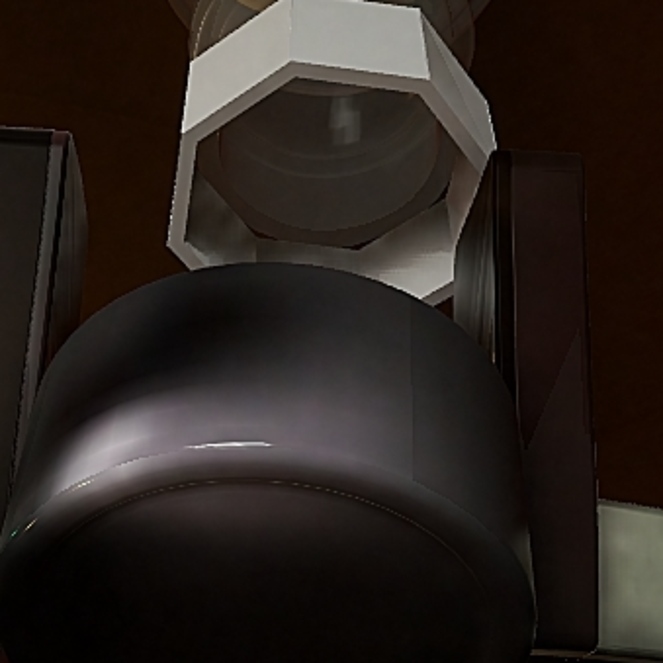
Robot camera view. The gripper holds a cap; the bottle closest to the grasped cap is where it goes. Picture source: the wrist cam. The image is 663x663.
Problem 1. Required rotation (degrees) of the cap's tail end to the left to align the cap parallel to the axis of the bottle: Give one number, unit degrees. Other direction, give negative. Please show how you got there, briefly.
Leading end at [271, 441]
10 mm back along its center line: [264, 550]
If it were straight, that would be at [269, 540]
The difference has a component of 5.3 px to the left
At about 14.86 px/mm, that's 5.3 / 14.86 = 0.4 mm
Its tail end leans asin(0.4 / 10) = 2° that way, so its leading end points to the right
Answer: -2
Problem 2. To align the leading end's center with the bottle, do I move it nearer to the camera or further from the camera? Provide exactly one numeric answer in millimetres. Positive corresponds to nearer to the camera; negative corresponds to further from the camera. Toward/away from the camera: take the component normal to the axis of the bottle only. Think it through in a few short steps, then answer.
Leading end at [271, 441], bottle at [330, 212]
Gap along the axis ≈ 31.2 mm
Pushed straight on, it lands at [277, 210]
Its miss has a component of 3.2 px nearer to the camera
Scale that way ≈ 9.52 px/mm
Offset = 3.2 / 9.52 = 0.3 mm
Answer: -0.3
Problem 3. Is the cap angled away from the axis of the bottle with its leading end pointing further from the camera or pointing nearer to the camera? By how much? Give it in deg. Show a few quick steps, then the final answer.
If it were straight, the cap would be seen about 41° from end-on
It's seen about 48° from end-on
Its tail end leans 48 - 41 = 7° further from the camera, so its leading end points nearer to the camera
Answer: nearer, 7°
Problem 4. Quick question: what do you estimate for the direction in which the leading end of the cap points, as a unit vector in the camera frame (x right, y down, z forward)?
[0.08, -0.70, 0.71]
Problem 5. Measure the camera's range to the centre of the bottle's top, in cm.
13.1 cm
